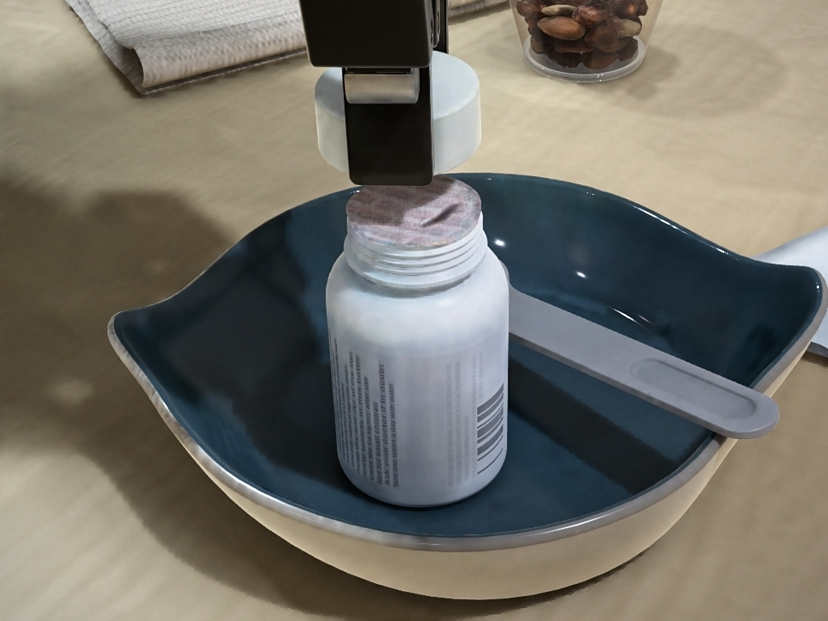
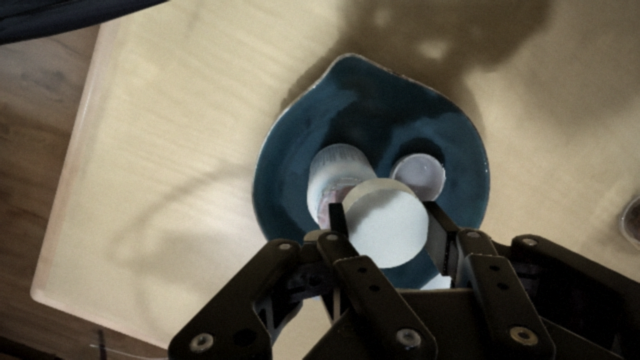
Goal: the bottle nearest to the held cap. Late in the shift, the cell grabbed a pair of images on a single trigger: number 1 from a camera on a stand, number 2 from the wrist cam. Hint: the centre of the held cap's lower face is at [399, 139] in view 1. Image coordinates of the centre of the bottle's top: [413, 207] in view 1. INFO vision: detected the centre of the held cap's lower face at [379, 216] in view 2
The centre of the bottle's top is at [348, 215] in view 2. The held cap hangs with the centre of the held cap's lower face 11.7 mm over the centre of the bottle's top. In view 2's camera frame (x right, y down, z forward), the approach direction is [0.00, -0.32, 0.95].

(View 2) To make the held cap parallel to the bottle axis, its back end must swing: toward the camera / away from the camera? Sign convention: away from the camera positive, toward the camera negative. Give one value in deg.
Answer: 1

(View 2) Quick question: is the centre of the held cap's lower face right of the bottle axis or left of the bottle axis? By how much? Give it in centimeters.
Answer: 1.6 cm right

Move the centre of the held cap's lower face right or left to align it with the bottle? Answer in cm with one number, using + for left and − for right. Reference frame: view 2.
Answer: 1.6

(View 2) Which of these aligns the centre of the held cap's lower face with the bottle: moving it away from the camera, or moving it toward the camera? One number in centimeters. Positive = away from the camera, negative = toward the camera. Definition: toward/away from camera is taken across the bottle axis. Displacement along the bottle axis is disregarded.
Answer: 0.0
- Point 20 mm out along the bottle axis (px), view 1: [410, 141]
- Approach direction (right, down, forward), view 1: [0.03, 0.81, 0.59]
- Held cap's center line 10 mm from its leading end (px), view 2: [383, 224]
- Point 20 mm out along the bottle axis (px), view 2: [352, 231]
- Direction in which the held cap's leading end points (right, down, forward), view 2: [0.00, -0.30, 0.95]
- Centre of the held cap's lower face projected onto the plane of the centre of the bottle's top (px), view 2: [376, 207]
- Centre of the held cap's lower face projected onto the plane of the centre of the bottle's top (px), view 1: [401, 176]

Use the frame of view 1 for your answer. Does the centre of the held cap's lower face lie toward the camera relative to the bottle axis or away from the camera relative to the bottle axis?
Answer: Away

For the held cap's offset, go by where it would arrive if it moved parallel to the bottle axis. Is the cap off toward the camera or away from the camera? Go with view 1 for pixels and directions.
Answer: away from the camera

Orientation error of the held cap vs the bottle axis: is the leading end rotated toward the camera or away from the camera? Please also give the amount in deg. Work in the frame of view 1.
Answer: 0 degrees

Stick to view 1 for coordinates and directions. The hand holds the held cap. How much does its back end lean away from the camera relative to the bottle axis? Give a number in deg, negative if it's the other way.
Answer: 0
